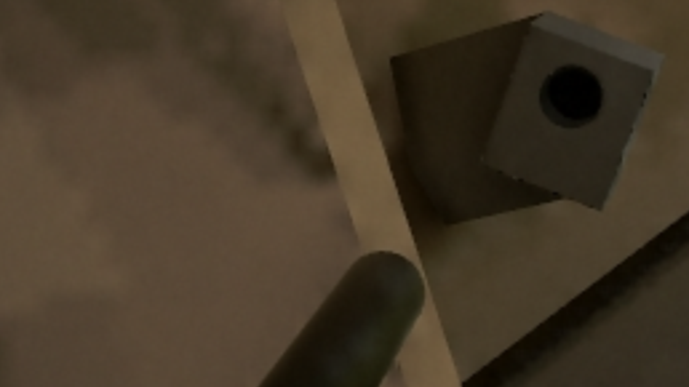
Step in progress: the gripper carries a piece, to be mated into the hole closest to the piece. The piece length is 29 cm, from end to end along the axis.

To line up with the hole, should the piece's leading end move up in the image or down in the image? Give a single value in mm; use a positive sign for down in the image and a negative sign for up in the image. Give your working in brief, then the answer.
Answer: Leading end at [384, 292], hole at [570, 96]
Gap along the axis ≈ 178.3 mm
Pushed straight in, it lands at [578, 84]
Its miss has a component of 12.4 px up in the image
Scale that way ≈ 4.63 px/mm
Offset = 12.4 / 4.63 = 2.7 mm
Answer: 2.7
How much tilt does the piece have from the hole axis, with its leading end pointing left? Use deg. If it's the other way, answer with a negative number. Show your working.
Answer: Leading end at [384, 292]
20 mm back along its center line: [349, 343]
If it were straight, that would be at [339, 339]
The difference has a component of 9.3 px right
At about 9.27 px/mm, that's 9.3 / 9.27 = 1.0 mm
Its back end leans asin(1.0 / 20) = 3° that way, so its leading end points left
Answer: 3
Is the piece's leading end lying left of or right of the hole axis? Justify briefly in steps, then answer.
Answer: Leading end at [384, 292], hole at [570, 96]
Gap along the axis ≈ 178.3 mm
Pushed straight in, it lands at [578, 84]
Its miss has a component of 7.8 px right
Scale that way ≈ 4.64 px/mm
Offset = 7.8 / 4.64 = 1.7 mm
Answer: Right
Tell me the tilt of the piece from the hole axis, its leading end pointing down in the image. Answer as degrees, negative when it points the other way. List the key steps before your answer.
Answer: Leading end at [384, 292]
20 mm back along its center line: [349, 343]
If it were straight, that would be at [339, 339]
The difference has a component of 3.7 px down in the image
At about 9.2 px/mm, that's 3.7 / 9.2 = 0.4 mm
Its back end leans asin(0.4 / 20) = 1° that way, so its leading end points up in the image
Answer: -1
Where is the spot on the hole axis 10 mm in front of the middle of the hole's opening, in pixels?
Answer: [564, 103]
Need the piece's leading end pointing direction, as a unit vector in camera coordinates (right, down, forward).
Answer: [0.12, -0.21, 0.97]
